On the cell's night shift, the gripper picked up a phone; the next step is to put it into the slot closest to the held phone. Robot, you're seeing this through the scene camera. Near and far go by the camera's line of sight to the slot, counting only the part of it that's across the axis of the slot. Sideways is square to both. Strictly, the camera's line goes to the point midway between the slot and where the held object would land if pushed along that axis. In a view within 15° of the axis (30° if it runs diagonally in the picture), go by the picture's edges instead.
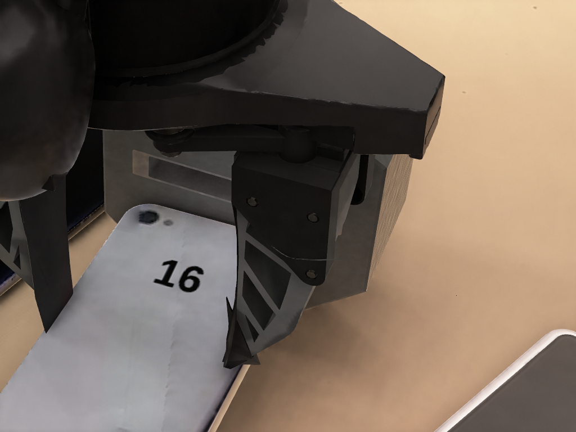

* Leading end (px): (219, 229)
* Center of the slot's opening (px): (236, 192)
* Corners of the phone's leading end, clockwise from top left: (146, 200), (294, 241), (293, 259), (147, 218)
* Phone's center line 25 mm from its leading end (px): (188, 280)
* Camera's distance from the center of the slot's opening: 42.3 cm
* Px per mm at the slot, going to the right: 3.2
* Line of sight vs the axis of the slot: 46°
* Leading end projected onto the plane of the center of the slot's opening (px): (221, 224)
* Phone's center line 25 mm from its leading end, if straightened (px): (189, 281)
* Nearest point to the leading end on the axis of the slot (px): (233, 197)
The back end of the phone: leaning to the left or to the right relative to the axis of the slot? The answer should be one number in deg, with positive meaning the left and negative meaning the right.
1
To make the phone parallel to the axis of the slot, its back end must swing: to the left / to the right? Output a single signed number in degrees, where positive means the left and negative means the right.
-1
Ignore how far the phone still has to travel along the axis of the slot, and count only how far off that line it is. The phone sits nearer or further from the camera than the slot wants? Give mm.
Further, 16.3 mm.
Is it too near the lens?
No
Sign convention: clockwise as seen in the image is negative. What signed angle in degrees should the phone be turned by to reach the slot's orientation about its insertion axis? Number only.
-3
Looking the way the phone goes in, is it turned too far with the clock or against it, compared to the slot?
Against it
